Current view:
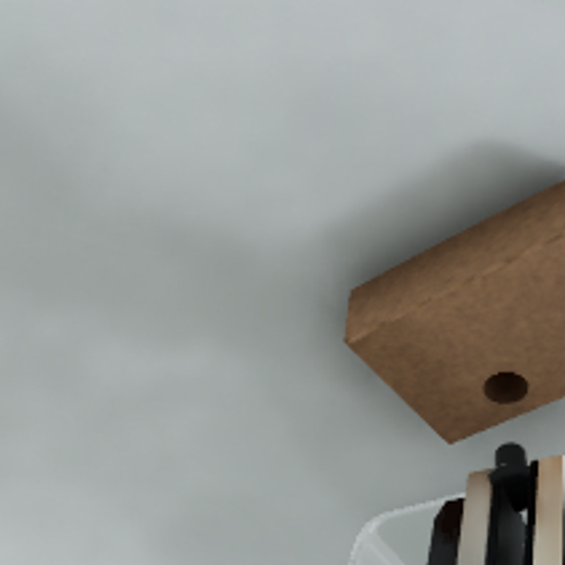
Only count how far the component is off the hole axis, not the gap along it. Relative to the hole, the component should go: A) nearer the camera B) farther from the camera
A
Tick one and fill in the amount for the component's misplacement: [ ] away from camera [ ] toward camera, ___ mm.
Away from camera, 5 mm
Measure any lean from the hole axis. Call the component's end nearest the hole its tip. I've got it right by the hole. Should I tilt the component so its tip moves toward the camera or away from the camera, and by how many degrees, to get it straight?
Tip toward the camera, 7°
